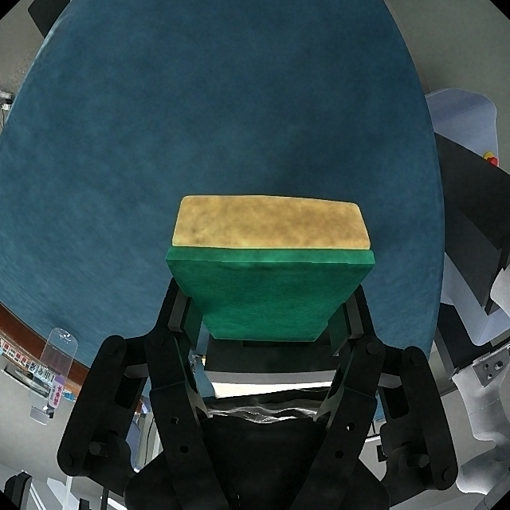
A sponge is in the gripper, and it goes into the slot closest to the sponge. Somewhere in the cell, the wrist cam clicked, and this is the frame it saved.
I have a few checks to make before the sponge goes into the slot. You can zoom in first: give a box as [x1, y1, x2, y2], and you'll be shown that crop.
[70, 60, 370, 360]
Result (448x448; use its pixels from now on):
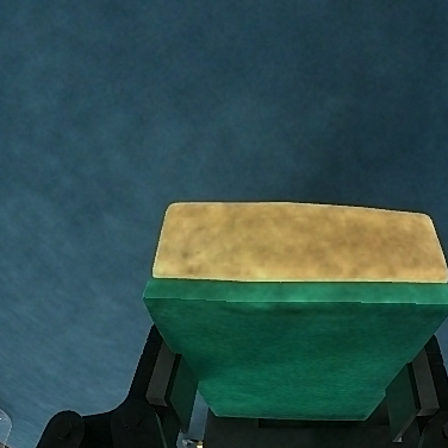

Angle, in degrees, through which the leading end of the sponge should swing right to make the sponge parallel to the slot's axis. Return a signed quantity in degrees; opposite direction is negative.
3

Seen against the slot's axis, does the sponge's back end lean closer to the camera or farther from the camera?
Closer

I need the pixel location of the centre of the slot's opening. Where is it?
[332, 398]

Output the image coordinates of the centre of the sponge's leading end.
[290, 393]

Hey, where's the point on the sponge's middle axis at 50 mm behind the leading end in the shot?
[292, 348]

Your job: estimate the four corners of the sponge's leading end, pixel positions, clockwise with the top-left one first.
[220, 363], [362, 367], [365, 421], [214, 417]

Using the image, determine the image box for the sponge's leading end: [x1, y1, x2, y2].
[214, 363, 365, 421]

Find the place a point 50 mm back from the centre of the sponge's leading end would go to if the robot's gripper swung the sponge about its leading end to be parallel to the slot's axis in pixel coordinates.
[289, 314]

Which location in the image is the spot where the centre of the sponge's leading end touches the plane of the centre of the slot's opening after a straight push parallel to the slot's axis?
[290, 398]

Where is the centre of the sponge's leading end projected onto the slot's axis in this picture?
[333, 392]
